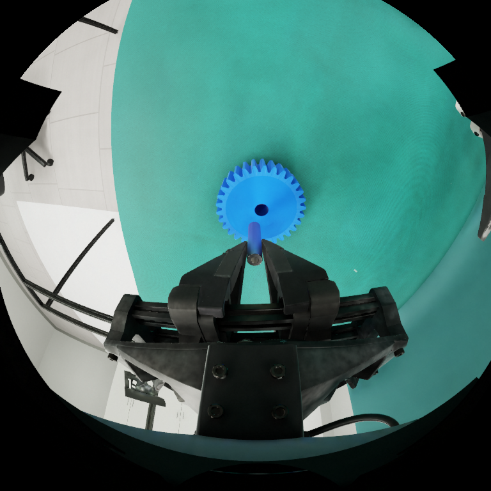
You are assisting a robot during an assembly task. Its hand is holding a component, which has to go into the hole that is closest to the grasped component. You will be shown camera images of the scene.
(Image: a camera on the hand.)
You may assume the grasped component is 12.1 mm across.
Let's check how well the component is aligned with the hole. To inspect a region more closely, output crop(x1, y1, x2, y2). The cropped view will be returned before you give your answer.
crop(210, 180, 310, 280)
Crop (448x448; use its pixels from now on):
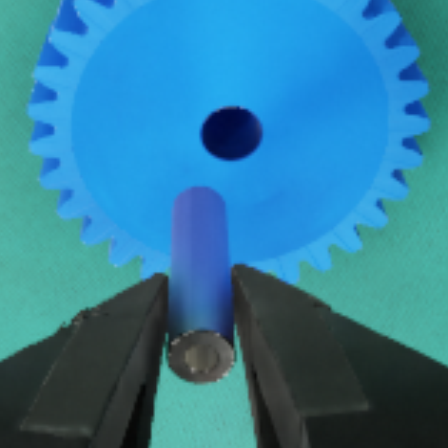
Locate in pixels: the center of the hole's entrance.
(231, 134)
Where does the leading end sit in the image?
(199, 209)
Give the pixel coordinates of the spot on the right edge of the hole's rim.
(260, 131)
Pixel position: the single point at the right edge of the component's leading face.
(226, 207)
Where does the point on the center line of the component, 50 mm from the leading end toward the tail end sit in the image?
(201, 346)
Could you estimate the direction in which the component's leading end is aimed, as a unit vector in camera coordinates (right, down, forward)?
[0.03, -0.56, 0.83]
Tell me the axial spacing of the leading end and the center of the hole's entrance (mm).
19.9 mm
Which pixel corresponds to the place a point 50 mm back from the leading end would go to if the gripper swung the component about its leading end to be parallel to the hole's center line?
(207, 361)
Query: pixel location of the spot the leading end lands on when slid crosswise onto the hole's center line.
(237, 176)
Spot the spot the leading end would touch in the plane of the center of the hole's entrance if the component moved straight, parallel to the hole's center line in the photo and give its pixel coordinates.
(196, 165)
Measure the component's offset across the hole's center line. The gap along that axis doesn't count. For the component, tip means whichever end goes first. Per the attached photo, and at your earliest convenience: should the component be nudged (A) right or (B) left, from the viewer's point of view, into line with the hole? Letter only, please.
A
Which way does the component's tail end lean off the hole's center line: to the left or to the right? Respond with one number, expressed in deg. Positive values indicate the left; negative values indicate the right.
1
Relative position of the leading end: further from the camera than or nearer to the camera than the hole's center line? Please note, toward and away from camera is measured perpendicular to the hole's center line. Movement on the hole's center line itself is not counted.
further
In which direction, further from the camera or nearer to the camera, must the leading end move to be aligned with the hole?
nearer
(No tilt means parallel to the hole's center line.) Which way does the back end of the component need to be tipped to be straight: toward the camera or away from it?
The back end needs to be tipped away from the camera.
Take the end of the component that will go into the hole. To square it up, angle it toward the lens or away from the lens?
Toward the lens
